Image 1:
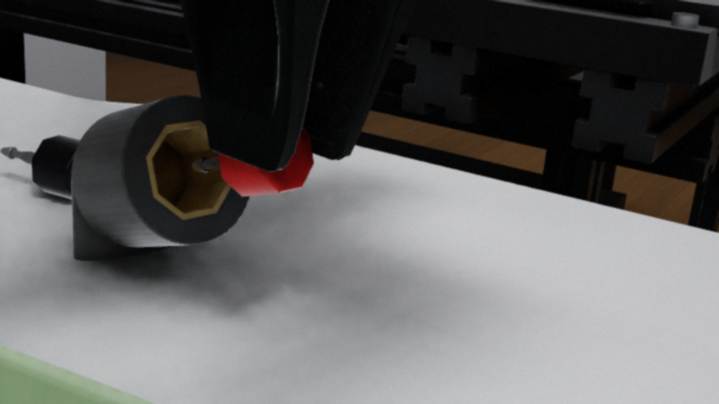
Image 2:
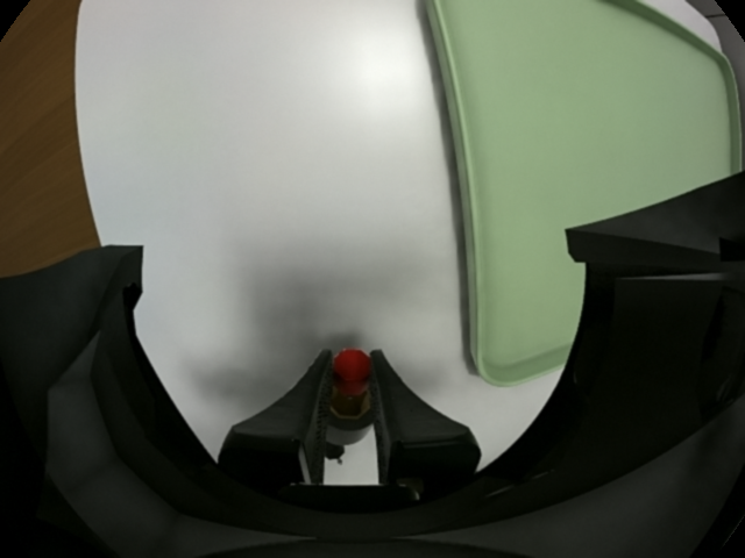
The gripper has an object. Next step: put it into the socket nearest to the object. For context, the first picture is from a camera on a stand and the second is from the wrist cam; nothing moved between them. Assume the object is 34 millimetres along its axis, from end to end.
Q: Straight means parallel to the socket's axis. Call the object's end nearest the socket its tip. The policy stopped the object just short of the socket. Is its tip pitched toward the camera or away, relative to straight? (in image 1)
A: Its tip is pitched toward the camera.
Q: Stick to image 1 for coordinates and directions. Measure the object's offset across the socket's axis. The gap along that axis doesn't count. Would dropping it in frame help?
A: Yes
